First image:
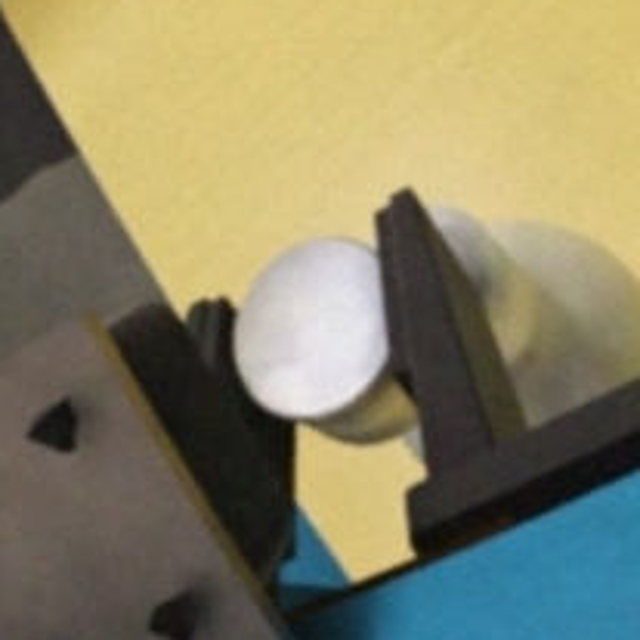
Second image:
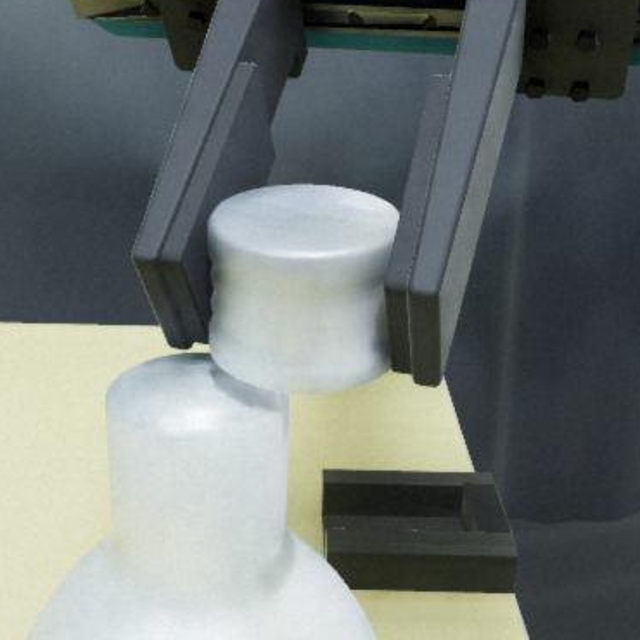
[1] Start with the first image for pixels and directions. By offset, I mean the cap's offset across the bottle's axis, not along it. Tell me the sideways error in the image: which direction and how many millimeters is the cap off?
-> Left, 8 mm

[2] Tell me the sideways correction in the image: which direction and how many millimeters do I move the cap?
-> Right, 8 mm

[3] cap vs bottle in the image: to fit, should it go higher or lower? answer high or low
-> high

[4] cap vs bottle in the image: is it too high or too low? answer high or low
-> low

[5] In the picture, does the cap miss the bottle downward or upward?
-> It misses downward in the picture.
